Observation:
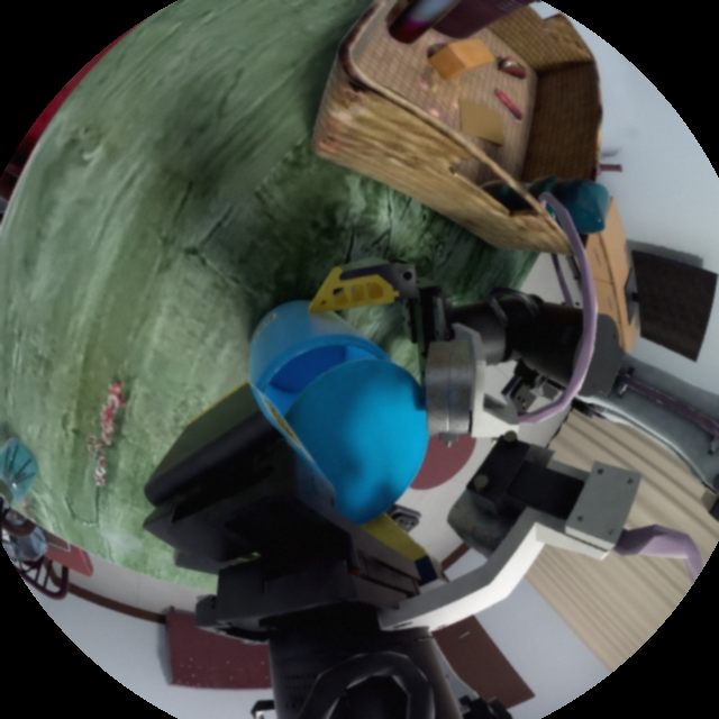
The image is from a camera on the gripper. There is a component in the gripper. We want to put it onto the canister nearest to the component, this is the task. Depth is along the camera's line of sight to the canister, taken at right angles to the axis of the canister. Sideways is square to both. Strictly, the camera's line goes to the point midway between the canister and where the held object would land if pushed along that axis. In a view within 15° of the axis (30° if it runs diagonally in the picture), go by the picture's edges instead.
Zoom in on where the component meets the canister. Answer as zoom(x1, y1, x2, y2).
zoom(220, 260, 510, 550)
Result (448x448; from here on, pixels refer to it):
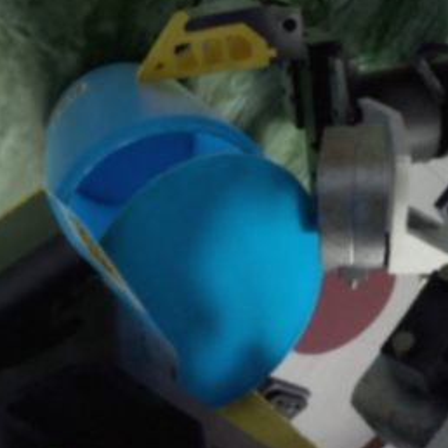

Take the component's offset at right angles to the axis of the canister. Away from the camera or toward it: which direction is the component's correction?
Toward the camera.

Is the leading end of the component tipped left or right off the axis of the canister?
Left

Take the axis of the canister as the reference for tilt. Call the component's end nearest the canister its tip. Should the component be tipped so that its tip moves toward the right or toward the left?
Its tip should move toward the right.

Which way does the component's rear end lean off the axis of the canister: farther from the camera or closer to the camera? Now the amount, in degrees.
Closer, 6°
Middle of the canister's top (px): [172, 237]
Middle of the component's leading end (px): [218, 294]
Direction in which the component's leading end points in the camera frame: [-0.57, -0.12, 0.81]
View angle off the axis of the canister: 36°
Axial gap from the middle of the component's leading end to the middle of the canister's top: 2.78 cm
